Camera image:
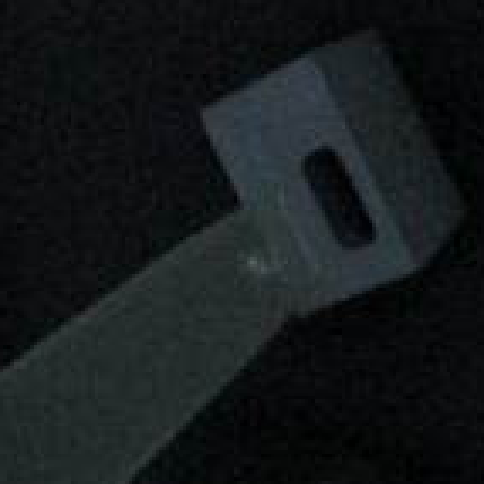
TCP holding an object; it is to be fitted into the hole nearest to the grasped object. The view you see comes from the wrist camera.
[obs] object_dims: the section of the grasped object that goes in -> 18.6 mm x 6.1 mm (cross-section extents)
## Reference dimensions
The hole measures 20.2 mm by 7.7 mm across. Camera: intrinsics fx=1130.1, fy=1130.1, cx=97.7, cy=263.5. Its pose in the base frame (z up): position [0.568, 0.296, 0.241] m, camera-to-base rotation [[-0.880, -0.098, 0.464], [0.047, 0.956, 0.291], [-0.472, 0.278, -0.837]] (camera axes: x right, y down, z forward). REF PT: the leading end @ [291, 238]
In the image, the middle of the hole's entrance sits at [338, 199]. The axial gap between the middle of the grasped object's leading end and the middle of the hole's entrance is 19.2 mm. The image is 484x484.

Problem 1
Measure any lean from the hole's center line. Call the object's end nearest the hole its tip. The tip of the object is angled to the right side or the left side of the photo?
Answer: It is angled to the left side.
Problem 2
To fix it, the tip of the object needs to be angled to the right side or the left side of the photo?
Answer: It needs to be angled to the right side.
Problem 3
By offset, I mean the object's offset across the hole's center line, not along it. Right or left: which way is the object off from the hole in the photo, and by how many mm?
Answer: Left, 2 mm
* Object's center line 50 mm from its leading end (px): [192, 317]
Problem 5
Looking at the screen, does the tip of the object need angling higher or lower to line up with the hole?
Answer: Higher
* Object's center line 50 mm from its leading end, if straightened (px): [168, 335]
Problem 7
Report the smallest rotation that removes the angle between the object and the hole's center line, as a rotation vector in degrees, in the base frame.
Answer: [-3, 4, 0]
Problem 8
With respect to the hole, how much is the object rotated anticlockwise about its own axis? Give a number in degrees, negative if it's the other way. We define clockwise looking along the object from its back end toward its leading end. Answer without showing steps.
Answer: -1
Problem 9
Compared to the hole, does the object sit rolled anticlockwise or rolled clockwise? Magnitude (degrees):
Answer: Clockwise, 1°
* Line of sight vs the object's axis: 19°
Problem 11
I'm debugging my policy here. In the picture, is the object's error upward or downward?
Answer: Downward
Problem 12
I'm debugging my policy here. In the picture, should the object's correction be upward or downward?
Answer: Upward
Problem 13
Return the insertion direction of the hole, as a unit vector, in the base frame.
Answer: [0.00, 0.00, -1.00]
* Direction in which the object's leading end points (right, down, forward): [0.41, -0.23, 0.88]
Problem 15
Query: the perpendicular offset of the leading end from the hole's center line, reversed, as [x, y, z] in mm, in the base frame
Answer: [-2.4, -2.4, 0.0]
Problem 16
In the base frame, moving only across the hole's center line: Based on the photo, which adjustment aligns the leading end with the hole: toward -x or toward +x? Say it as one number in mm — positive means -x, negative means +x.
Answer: 2
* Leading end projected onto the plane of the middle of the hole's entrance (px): [325, 211]
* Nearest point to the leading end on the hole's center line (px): [304, 226]
